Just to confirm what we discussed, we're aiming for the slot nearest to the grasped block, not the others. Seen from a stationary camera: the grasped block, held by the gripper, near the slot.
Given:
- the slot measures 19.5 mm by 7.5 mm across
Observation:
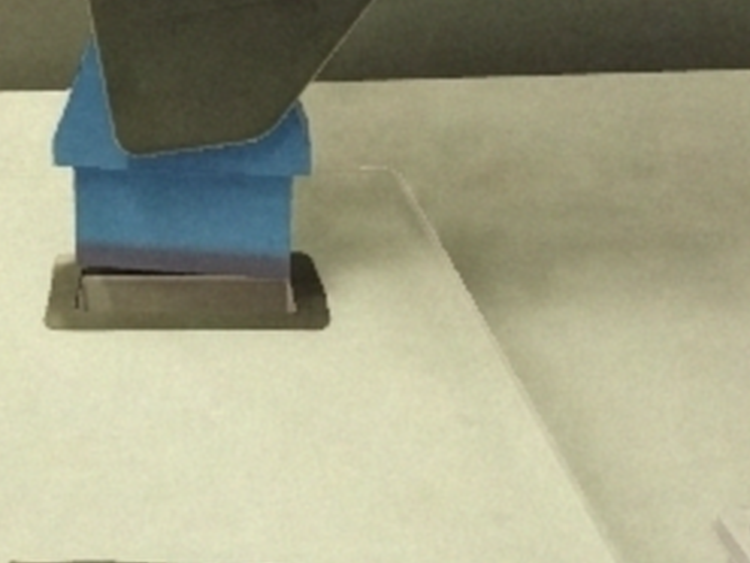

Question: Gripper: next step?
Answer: Tilt the grasped block's top 9° towards the camera, pivoting on its bottom. Turn it 8° counterclockwise, as seen from its top. Then slide it straight in.

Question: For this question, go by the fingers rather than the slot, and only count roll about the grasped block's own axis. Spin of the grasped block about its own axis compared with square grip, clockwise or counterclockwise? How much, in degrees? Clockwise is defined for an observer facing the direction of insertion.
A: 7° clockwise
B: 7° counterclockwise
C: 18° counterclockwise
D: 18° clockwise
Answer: A
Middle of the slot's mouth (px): (184, 288)
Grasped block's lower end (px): (184, 257)
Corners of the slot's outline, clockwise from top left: (81, 266), (288, 265), (300, 313), (73, 312)
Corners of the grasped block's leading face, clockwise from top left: (91, 238), (290, 250), (290, 280), (75, 265)
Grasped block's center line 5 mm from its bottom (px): (183, 204)
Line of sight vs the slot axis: 57°
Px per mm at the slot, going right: 11.1
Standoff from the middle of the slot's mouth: 3.2 mm
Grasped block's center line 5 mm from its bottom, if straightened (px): (182, 208)
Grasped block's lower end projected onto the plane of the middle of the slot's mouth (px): (185, 288)
